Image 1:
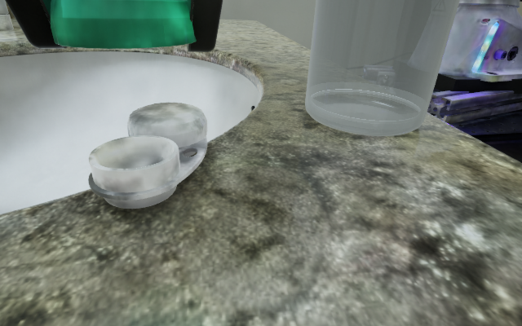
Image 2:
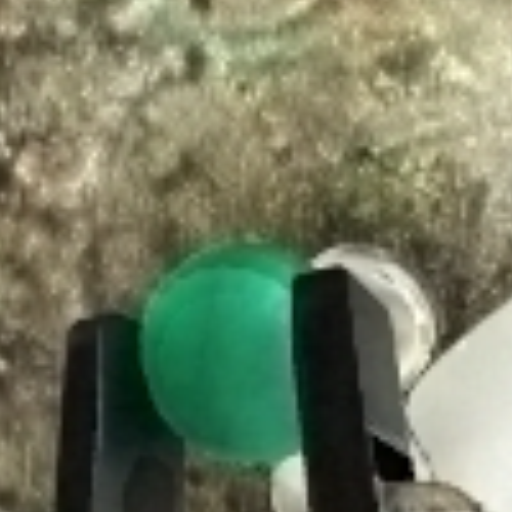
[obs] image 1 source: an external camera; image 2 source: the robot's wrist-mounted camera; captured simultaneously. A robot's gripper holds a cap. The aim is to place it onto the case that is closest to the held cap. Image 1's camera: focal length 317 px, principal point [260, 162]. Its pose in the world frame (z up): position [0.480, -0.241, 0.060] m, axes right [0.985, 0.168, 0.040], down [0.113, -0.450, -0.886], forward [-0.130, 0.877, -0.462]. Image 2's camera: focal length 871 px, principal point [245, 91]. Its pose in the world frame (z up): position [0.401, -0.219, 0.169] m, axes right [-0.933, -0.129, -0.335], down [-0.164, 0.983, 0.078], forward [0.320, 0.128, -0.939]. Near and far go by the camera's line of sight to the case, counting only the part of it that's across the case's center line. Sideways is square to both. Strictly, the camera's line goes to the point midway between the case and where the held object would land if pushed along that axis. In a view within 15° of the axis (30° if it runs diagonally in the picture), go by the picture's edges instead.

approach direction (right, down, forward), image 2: [0.34, -0.08, 0.94]
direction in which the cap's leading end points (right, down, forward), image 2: [0.31, -0.10, 0.95]
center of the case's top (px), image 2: [354, 334]
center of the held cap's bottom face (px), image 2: [253, 343]
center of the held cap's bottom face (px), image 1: [131, 41]
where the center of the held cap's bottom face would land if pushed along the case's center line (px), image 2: [314, 278]
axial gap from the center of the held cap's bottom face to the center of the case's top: 3.5 cm
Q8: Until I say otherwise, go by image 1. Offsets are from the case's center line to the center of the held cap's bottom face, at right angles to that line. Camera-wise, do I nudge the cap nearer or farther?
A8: farther
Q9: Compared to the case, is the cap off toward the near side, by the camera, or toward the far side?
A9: Toward the near side, 12 mm.
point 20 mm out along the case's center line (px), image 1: [125, 89]
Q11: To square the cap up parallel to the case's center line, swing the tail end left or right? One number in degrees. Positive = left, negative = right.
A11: -1
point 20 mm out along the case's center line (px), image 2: [327, 375]
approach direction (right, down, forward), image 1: [-0.04, 0.89, 0.46]
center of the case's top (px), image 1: [135, 150]
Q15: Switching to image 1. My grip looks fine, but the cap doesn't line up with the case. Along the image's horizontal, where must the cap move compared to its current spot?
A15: To the left of it.
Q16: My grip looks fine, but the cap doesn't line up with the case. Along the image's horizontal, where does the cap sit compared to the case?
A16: To the right of it.
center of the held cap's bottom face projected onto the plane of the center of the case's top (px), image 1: [148, 166]
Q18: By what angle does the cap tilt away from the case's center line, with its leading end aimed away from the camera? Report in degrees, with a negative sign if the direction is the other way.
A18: -2
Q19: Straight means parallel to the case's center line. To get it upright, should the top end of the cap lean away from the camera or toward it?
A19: toward
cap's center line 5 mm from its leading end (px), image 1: [127, 18]
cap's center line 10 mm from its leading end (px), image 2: [231, 370]
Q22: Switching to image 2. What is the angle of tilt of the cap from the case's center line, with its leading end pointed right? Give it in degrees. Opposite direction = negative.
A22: -2
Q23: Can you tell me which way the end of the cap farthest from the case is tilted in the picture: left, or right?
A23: Right
